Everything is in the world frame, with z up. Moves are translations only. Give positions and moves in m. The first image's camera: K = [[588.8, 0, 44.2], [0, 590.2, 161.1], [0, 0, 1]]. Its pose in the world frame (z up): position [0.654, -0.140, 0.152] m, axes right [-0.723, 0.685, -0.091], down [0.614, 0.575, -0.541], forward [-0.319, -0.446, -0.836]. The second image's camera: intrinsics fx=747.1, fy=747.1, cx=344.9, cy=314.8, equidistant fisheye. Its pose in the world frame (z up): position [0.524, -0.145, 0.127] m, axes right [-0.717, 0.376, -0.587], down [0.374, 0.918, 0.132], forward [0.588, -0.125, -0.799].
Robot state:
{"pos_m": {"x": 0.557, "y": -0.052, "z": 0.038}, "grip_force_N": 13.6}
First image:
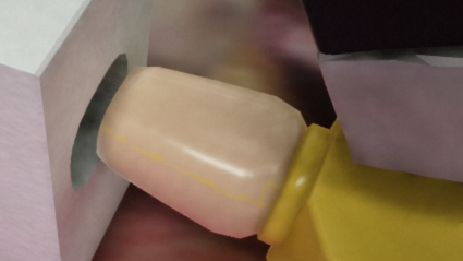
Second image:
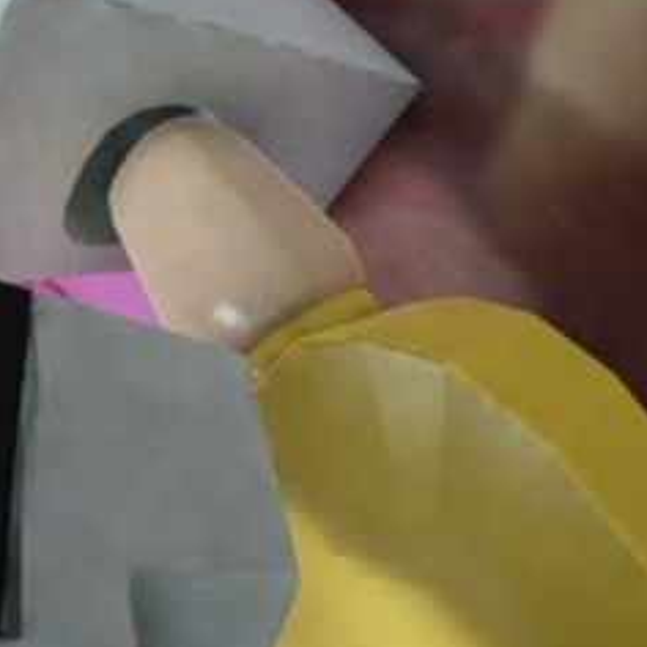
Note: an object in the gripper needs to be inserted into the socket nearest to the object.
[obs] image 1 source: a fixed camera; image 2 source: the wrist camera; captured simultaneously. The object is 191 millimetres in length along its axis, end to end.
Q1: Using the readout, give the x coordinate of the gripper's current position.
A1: 0.557 m
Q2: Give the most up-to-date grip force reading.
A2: 13.6 N
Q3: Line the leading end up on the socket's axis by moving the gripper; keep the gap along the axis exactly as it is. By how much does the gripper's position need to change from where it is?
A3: {"x": 0.004, "y": 0.002, "z": 0.001}
